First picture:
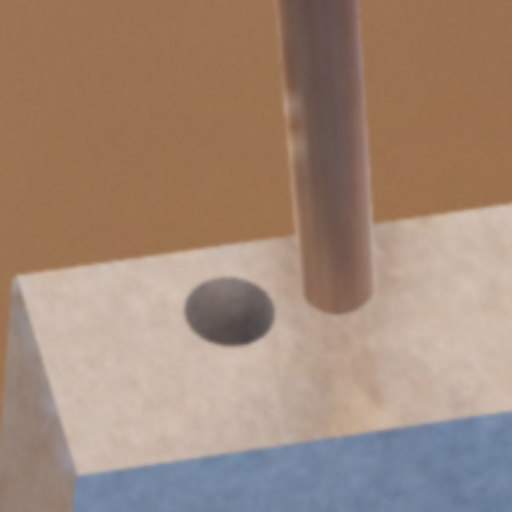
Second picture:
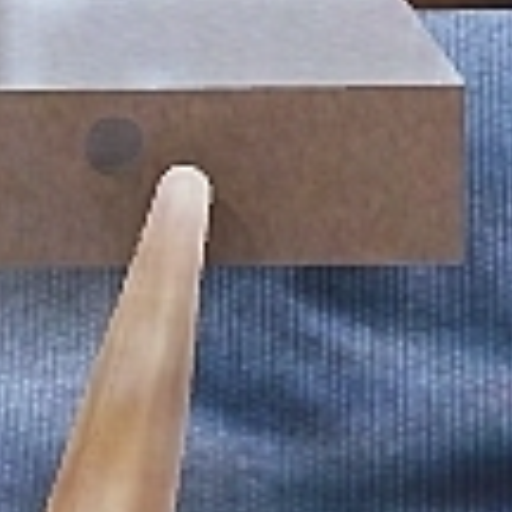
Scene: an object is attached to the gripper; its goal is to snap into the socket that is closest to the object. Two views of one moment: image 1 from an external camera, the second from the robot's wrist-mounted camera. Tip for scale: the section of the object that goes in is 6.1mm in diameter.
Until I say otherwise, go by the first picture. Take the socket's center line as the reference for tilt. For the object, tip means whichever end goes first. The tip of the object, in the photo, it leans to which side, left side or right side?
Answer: right
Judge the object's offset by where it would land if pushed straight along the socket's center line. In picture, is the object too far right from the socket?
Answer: Yes
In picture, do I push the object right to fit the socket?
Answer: No
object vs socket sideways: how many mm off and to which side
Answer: 8.1 mm, right
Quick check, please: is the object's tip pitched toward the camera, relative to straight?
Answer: Yes
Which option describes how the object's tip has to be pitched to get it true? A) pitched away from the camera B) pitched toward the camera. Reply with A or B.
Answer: A
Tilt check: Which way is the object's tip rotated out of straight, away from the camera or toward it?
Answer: The tip is rotated 4° toward the camera.
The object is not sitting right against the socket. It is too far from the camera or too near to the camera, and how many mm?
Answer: Too near to the camera, by 1.2 mm.
